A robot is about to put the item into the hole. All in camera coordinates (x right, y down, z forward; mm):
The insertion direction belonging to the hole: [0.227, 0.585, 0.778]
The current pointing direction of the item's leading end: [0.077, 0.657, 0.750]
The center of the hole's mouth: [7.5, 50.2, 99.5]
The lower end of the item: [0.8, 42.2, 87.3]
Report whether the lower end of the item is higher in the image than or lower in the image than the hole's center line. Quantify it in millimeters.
1 mm lower
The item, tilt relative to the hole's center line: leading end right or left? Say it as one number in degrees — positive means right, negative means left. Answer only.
-9
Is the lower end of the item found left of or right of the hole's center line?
Left
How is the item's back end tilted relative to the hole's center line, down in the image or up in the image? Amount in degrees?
4 degrees up
